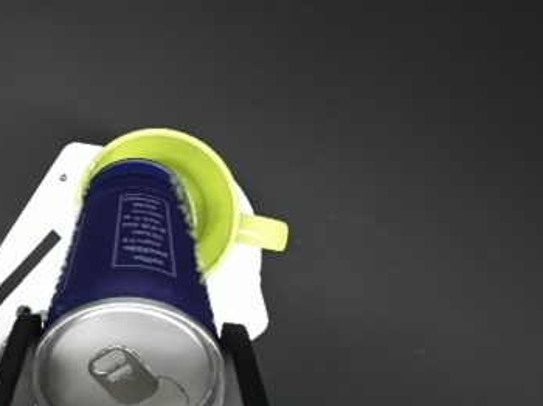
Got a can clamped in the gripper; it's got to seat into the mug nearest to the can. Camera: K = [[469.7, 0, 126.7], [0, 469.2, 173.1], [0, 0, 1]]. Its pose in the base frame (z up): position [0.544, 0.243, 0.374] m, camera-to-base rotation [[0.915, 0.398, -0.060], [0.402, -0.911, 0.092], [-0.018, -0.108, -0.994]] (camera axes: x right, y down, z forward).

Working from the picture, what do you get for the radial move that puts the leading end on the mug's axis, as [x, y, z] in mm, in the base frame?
[10.2, 4.0, 0.0]

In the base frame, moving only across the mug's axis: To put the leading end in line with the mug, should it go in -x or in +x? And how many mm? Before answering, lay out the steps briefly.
Move right ≈ 11.0 mm, along [0.92, 0.40, 0.00]
Move down in the image ≈ 0.5 mm, along [0.40, -0.92, 0.00]
x: 11.0 × 0.92 + 0.5 × 0.4 = 10.3 mm
Answer: 10.3 mm +x

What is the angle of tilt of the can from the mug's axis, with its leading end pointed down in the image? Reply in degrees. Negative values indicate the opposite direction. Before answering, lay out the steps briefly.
Leading end at [135, 208]
50 mm back along its center line: [132, 266]
If it were straight, that would be at [135, 203]
The difference has a component of 63.2 px down in the image
At about 2.77 px/mm, that's 63.2 / 2.77 = 22.8 mm
Its rear end leans asin(22.8 / 50) = 27° that way, so its leading end points up in the image
Answer: -27

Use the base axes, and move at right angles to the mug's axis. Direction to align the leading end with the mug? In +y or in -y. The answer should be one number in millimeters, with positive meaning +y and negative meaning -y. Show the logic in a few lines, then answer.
Move right ≈ 11.0 mm, along [0.92, 0.40, 0.00]
Move down in the image ≈ 0.5 mm, along [0.40, -0.92, 0.00]
y: 11.0 × 0.4 + 0.5 × -0.92 = 3.9 mm
Answer: 3.9

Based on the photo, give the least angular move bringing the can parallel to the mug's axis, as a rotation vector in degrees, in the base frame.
[-25, -10, 0]

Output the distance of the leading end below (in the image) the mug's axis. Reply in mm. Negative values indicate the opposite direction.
-0.5

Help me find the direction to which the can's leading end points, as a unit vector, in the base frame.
[-0.17, 0.42, -0.89]

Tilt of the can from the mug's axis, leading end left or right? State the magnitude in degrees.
1° right
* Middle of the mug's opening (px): [156, 210]
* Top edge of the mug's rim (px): [156, 134]
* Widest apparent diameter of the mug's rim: 155 px
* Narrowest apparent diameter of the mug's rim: 153 px
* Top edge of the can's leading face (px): [134, 157]
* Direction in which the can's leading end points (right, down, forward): [0.03, -0.36, 0.93]
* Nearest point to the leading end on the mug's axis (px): [158, 209]
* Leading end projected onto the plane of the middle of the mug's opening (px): [135, 209]
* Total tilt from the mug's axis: 27°
